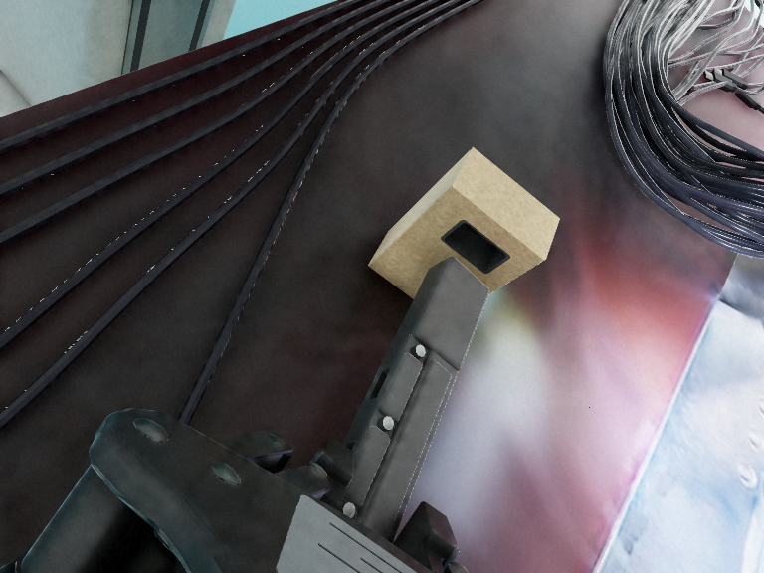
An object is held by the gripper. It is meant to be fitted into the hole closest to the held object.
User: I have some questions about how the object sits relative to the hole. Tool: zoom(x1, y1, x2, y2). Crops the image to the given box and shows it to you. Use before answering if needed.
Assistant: zoom(320, 150, 630, 460)
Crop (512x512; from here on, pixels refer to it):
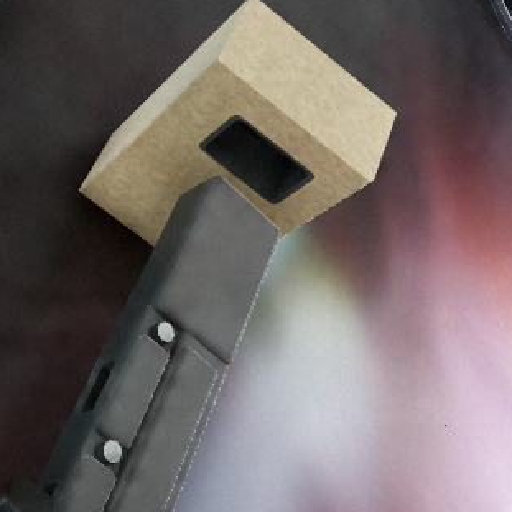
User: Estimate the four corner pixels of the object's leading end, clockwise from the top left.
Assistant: (178, 192), (219, 169), (285, 230), (242, 250)
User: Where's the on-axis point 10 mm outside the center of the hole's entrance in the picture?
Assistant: (240, 195)
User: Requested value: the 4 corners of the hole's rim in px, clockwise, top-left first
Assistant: (203, 147), (238, 118), (310, 175), (272, 201)
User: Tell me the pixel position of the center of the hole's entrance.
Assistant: (255, 161)
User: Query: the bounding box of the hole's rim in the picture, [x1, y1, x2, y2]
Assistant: [203, 118, 310, 201]
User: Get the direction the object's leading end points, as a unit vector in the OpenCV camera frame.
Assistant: [0.38, -0.70, 0.60]
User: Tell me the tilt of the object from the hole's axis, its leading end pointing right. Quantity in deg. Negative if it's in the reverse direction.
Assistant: -1
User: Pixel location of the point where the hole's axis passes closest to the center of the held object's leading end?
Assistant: (231, 214)
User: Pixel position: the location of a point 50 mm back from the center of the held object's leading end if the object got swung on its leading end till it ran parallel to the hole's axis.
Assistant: (132, 427)
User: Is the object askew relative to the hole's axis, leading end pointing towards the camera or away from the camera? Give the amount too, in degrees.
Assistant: Away, 1°
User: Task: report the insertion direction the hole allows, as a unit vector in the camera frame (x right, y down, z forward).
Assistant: [0.40, -0.71, 0.58]
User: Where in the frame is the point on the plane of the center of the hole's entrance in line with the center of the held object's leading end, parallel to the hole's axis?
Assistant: (255, 158)
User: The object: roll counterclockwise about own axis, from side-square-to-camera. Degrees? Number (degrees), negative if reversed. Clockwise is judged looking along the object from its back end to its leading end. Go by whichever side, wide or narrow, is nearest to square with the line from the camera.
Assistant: -28
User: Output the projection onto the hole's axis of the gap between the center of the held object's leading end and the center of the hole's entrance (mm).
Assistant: 15.3 mm
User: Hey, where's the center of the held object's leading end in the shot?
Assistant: (231, 211)
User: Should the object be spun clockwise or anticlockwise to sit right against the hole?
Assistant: anticlockwise
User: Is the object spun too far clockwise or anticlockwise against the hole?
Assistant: clockwise
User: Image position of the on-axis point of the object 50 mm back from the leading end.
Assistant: (137, 427)
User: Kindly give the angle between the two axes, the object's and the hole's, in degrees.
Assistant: 1°
